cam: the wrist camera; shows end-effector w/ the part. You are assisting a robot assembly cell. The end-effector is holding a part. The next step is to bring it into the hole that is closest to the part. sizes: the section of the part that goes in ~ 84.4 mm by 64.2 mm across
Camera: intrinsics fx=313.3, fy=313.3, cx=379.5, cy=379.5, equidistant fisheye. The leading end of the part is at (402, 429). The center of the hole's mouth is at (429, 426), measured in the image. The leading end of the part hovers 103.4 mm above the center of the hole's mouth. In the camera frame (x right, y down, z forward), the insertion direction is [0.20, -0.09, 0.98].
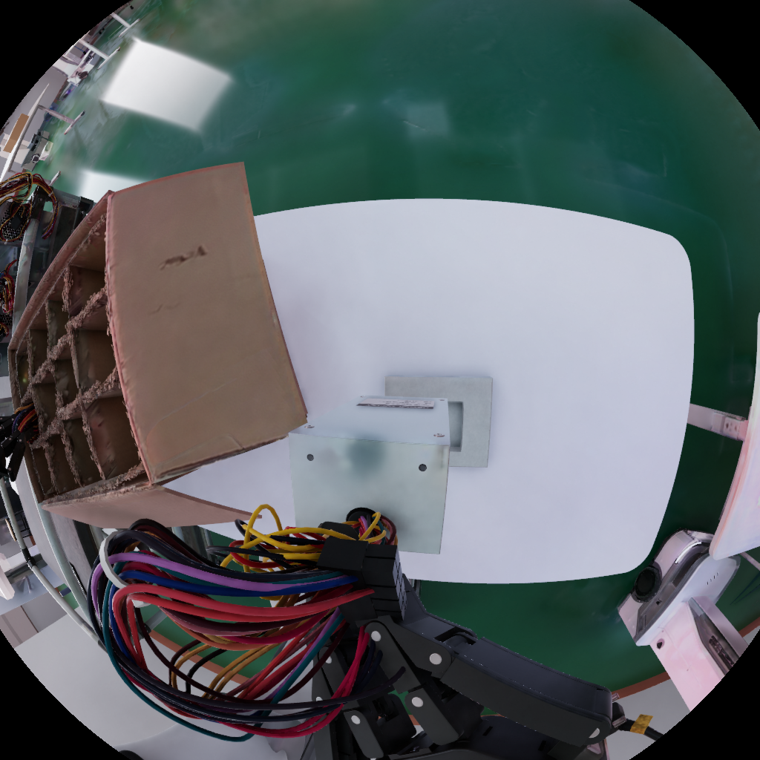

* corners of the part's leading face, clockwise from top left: (361, 394), (447, 398), (443, 462), (361, 456)
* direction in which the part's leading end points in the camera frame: [0.20, -0.09, 0.98]
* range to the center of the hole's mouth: 40.8 cm
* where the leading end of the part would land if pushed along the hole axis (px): (412, 409)
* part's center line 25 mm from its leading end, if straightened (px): (399, 435)

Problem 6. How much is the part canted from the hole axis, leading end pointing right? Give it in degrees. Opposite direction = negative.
0

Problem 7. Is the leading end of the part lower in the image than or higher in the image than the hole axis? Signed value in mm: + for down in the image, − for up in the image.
-21.1

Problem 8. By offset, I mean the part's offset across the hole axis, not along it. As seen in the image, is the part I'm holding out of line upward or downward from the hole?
upward
